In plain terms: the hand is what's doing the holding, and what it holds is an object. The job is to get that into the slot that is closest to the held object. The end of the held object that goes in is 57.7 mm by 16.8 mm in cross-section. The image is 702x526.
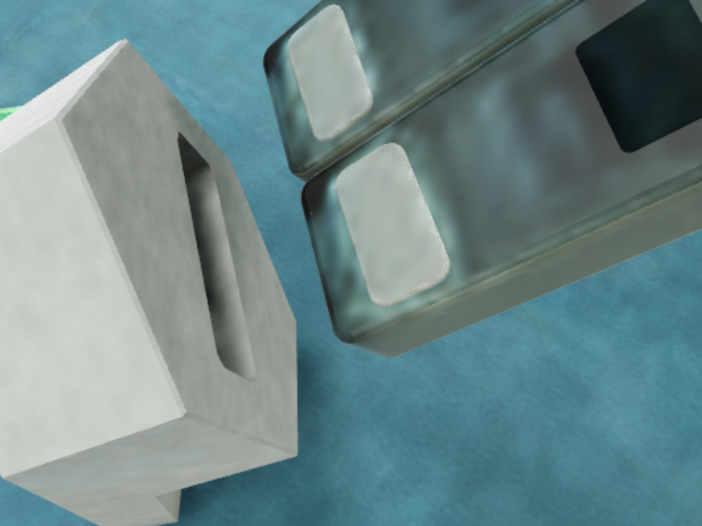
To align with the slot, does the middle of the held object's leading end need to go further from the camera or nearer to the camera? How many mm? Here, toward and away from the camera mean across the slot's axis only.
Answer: 20 mm further
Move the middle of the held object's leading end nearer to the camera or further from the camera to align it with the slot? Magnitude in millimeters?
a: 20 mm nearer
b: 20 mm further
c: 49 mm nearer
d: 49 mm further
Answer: b
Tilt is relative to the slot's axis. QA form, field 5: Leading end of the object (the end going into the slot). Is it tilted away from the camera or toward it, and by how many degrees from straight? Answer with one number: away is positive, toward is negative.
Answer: 12°
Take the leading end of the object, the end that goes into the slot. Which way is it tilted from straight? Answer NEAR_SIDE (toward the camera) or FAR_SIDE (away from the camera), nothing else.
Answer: FAR_SIDE
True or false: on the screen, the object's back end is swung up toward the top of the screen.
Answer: True
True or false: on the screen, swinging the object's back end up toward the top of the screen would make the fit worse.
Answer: True
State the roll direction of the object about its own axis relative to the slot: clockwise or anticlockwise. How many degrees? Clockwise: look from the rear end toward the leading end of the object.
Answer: 1° anticlockwise
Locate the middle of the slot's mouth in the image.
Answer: [215, 252]
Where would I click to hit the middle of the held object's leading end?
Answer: [315, 201]
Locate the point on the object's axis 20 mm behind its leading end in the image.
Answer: [426, 130]
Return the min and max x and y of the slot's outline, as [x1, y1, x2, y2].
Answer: [174, 126, 259, 386]
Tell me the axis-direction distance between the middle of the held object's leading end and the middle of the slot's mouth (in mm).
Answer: 27
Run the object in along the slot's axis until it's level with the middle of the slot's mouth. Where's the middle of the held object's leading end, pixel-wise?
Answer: [181, 263]
